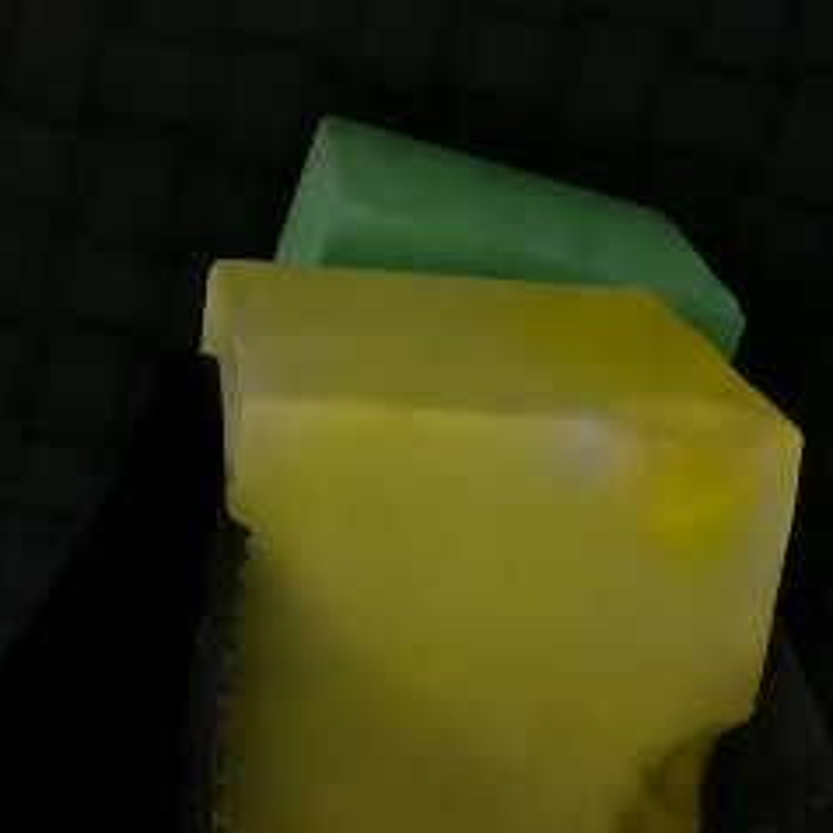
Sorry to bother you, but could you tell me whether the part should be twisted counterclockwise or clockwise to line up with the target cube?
Clockwise
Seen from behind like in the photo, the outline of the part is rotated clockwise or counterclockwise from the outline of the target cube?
counterclockwise
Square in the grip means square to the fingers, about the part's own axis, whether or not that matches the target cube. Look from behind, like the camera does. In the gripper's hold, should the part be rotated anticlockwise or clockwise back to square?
It should be rotated clockwise by 11 degrees.
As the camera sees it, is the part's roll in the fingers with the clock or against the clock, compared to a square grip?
against the clock
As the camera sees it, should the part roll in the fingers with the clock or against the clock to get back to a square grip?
with the clock
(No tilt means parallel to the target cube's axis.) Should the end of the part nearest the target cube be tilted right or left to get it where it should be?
right
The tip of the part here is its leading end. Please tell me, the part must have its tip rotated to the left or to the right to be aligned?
To the right.
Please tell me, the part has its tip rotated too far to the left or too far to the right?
Too far to the left.
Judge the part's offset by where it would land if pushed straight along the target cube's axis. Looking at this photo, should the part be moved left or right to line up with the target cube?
It should be moved right.
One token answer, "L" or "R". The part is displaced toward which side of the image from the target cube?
L
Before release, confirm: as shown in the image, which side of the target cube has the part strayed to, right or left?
Left
